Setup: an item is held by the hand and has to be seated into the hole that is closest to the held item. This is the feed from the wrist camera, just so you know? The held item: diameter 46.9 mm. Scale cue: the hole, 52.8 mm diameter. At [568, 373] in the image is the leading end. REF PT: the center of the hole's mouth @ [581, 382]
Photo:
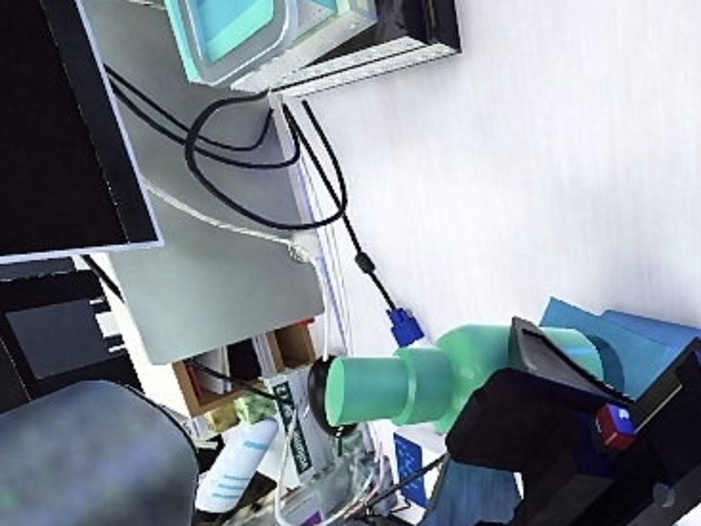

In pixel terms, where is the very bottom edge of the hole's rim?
[572, 432]

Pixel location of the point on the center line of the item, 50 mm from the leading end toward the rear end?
[491, 379]

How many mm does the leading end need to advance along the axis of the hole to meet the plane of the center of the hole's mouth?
12.1 mm

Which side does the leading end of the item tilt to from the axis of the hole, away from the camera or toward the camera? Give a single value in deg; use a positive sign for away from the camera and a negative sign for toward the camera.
-3

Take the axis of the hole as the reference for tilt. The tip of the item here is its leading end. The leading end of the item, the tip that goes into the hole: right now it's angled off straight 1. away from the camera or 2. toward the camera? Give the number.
2

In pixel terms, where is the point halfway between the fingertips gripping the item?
[501, 360]

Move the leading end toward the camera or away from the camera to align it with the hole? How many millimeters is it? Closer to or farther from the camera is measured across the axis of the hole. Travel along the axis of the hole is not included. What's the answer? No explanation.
toward, 0.3 mm

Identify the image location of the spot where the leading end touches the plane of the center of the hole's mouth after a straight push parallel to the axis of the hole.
[582, 376]

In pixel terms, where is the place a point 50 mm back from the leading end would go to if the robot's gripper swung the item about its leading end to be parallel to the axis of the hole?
[498, 357]
